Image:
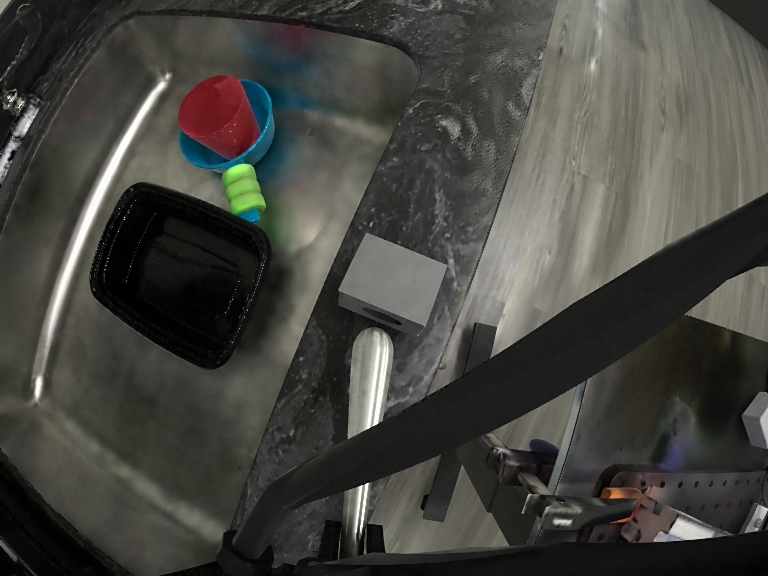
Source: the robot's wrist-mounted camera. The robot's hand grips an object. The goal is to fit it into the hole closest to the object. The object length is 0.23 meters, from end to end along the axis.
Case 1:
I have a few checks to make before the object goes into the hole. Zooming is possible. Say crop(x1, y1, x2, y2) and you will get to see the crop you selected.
crop(280, 260, 480, 460)
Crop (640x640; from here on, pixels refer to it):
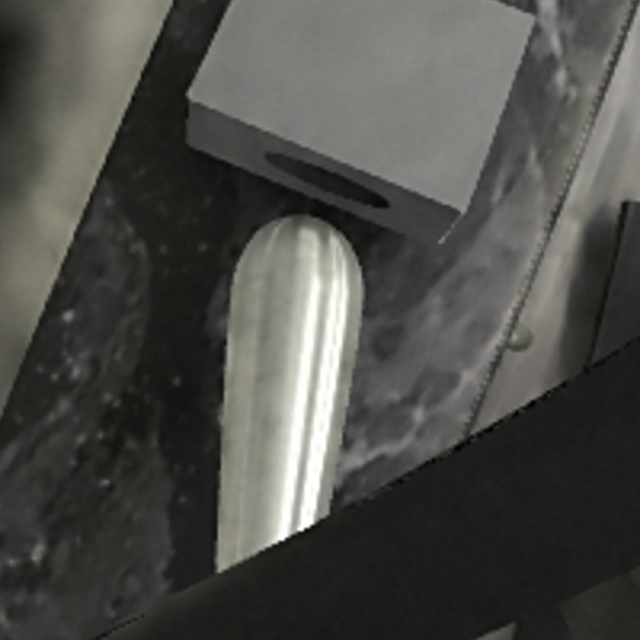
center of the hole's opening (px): x=326, y=180
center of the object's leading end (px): x=306, y=216
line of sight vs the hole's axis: 72°
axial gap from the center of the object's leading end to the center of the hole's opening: 8 mm
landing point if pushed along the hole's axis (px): x=323, y=174

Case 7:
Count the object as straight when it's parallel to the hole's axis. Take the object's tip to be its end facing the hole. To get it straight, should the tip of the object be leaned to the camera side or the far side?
Lean it 10° to the camera side.

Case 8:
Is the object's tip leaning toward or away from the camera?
It's leaning away from the camera.

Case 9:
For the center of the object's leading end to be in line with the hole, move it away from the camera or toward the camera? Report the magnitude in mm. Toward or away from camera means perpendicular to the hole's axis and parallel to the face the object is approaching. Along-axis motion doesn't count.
away, 2 mm

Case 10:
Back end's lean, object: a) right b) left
a

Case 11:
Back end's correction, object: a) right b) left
b
